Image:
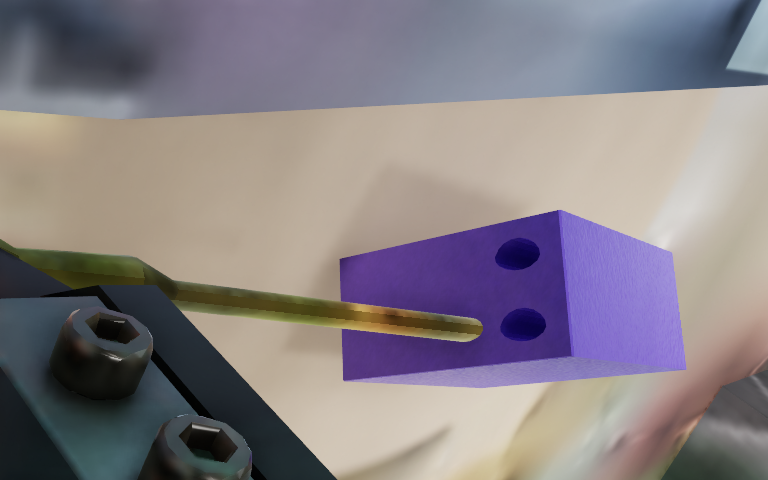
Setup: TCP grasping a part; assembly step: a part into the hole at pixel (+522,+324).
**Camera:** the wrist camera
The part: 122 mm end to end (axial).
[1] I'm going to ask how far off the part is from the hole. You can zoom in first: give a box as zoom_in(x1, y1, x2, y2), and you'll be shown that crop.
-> zoom_in(240, 70, 650, 480)
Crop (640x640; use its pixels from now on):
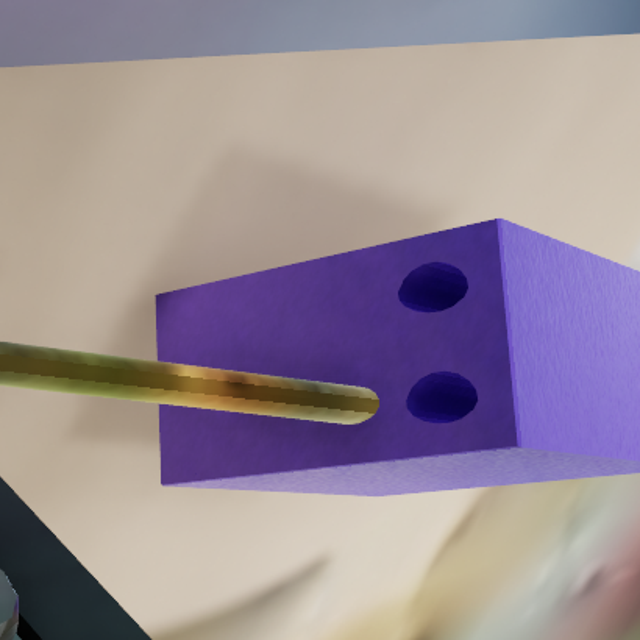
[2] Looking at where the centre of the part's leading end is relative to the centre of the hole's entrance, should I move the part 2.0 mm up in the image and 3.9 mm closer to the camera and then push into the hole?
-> Not yet. That move goes the wrong way. Swing the part's tail end 12° closer to the camera, pivoting on its leading end. Shift the part 2.0 mm up in the image and 3.9 mm farther from the camera. Then push it straight in.
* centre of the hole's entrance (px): (441, 397)
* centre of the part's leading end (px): (356, 405)
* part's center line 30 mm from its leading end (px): (81, 370)
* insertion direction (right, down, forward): [0.63, 0.16, 0.76]
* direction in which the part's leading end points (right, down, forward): [0.78, 0.16, 0.61]
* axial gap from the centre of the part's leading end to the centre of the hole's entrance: 21.3 mm
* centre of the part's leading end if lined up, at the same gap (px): (325, 378)
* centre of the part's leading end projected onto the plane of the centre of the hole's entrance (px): (470, 421)
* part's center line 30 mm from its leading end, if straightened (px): (134, 374)
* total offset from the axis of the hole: 4.4 mm
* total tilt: 12°
